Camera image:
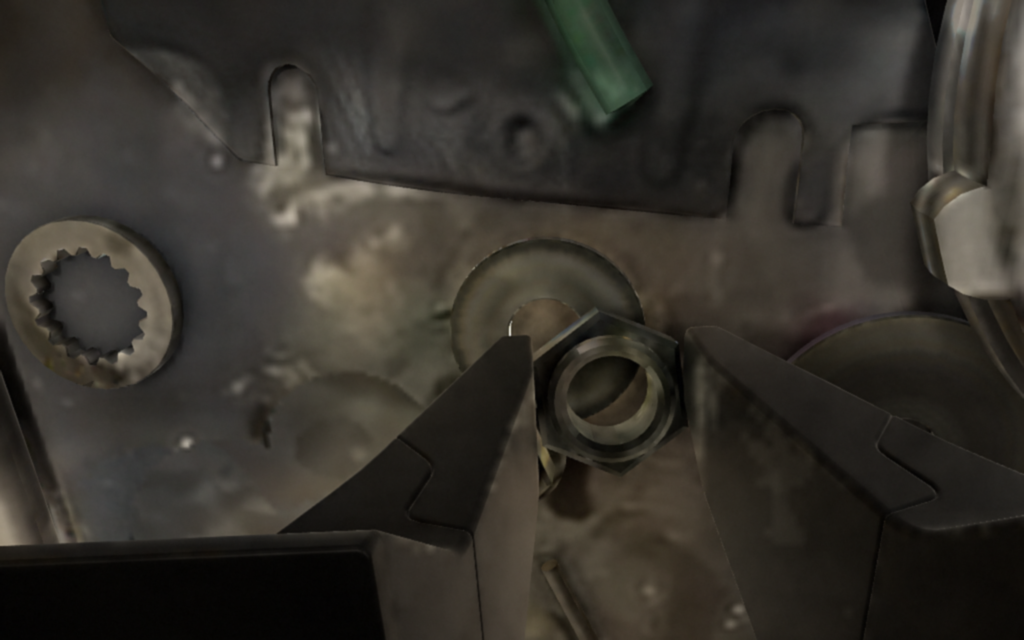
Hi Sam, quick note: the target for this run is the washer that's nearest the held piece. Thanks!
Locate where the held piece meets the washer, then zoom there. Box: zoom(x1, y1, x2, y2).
zoom(390, 20, 1010, 640)
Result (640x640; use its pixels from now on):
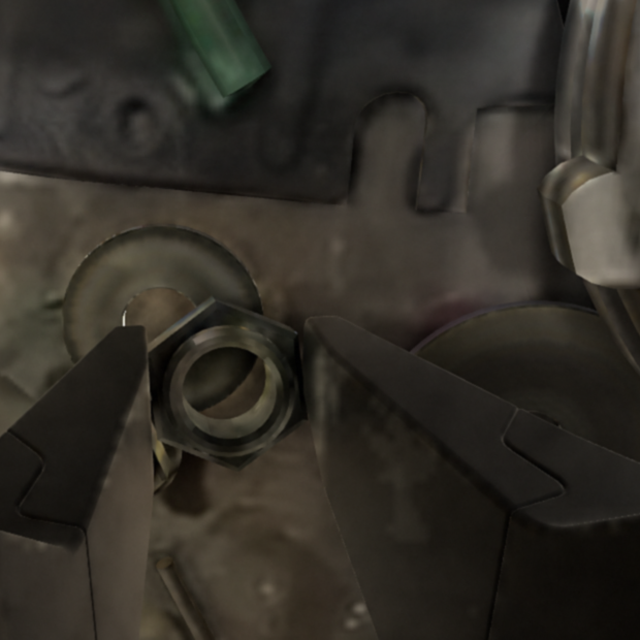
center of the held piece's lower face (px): (222, 377)
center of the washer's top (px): (161, 326)
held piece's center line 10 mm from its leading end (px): (229, 393)
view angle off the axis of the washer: 20 degrees
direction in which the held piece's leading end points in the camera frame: [0.03, -0.13, 0.99]
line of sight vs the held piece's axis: 13 degrees
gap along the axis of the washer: 5 mm
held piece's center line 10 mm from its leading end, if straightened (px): (221, 408)
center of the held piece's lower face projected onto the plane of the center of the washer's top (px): (223, 362)
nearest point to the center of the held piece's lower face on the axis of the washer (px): (158, 338)

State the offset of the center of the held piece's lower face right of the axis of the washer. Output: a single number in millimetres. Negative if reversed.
9

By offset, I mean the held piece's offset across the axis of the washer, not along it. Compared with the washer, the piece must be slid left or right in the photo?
Left

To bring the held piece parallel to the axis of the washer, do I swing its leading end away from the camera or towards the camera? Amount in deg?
towards, 12 degrees

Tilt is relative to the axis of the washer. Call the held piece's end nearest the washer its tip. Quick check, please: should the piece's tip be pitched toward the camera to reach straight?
Yes

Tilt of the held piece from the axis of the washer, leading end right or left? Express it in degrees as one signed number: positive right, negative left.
-4

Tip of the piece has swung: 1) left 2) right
1

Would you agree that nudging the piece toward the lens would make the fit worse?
No

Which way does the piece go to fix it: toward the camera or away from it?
Toward the camera, 4 mm.
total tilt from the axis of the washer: 13 degrees
